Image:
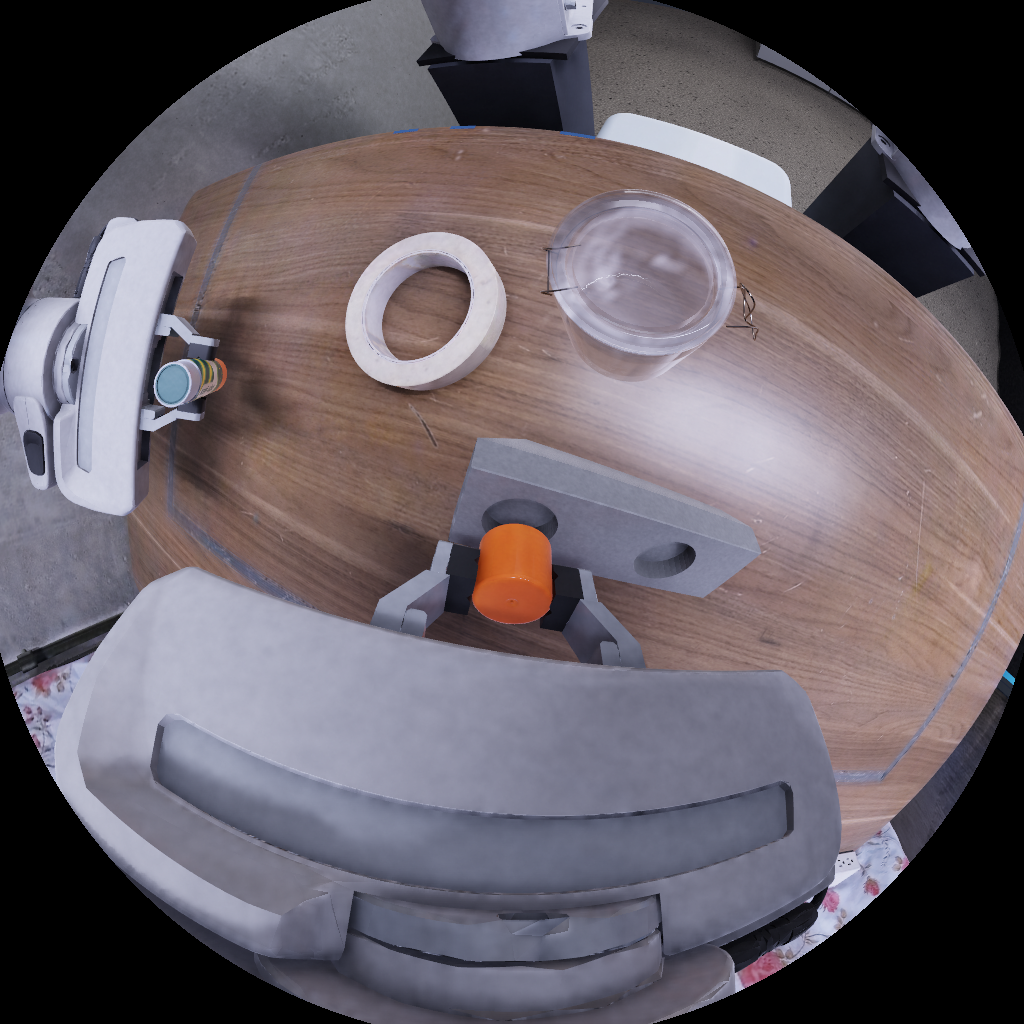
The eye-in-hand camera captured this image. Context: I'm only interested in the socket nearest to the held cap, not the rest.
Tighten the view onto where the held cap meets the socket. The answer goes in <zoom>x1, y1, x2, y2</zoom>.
<zoom>430, 450, 650, 670</zoom>
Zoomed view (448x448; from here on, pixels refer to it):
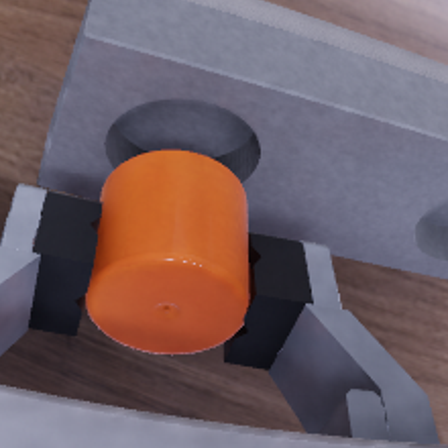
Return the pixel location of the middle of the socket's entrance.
[182, 152]
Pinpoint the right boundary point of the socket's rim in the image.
[259, 158]
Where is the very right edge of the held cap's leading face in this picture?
[246, 209]
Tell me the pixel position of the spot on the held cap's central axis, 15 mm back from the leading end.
[169, 267]
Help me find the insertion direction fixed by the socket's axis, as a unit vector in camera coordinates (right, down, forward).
[0.07, -0.75, 0.66]
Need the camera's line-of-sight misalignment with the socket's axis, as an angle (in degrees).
51
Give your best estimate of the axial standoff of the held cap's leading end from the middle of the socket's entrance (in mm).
15.0
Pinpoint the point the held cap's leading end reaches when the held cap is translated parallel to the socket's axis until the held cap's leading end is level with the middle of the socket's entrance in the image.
[178, 141]
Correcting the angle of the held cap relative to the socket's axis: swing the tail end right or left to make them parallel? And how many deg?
1° left
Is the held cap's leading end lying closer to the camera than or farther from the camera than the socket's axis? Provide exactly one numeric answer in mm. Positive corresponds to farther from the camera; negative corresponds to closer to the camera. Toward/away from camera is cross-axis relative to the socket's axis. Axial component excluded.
-3.2
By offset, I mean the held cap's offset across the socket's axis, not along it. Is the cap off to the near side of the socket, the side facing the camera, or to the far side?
near
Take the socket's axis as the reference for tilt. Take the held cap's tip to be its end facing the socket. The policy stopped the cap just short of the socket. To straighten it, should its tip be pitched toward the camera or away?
Its tip should be pitched toward the camera.
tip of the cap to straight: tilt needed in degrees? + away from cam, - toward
-10°
